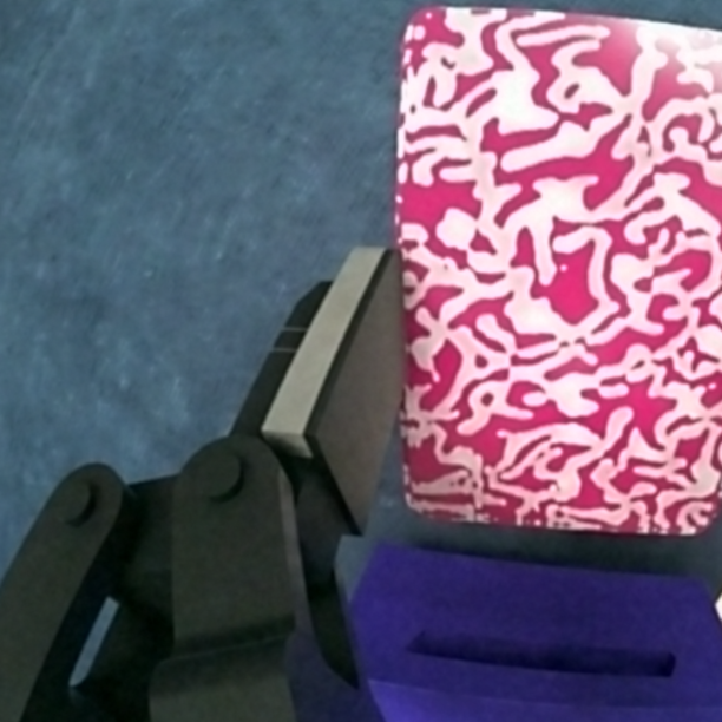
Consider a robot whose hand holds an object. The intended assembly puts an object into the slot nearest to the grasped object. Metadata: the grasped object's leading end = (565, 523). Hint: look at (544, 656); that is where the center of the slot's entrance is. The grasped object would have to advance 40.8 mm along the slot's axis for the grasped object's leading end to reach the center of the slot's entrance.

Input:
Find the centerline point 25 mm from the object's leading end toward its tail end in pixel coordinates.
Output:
(574, 412)

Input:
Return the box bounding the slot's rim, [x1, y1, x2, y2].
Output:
[405, 630, 675, 677]

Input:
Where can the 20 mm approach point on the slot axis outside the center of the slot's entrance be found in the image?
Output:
(555, 592)

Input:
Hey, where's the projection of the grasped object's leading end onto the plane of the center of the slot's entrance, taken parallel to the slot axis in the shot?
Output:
(541, 669)

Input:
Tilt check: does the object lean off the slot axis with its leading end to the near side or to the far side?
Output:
far side

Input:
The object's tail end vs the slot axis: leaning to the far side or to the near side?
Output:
near side

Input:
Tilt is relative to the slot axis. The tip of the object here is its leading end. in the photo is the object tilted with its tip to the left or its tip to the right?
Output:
right

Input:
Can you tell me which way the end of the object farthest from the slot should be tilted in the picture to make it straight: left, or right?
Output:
Right

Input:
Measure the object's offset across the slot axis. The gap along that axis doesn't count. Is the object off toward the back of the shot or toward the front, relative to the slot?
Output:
Toward the front

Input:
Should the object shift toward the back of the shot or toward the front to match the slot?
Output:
Toward the back
